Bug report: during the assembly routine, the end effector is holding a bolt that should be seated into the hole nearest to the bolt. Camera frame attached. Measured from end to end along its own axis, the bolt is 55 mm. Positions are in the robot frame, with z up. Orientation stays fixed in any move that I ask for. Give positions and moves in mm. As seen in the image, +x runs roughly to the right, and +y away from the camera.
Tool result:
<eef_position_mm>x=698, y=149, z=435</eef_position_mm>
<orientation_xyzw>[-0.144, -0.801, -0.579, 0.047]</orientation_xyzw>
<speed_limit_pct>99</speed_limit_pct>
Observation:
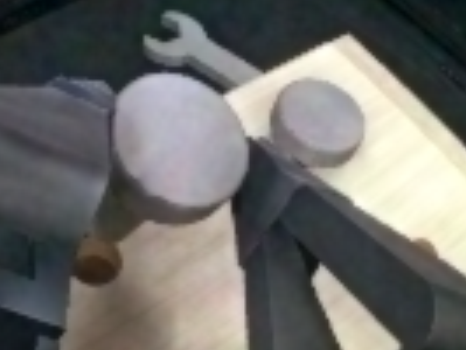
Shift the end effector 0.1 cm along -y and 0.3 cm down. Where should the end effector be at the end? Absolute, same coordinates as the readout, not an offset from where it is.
x=698, y=148, z=432
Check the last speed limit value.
99%
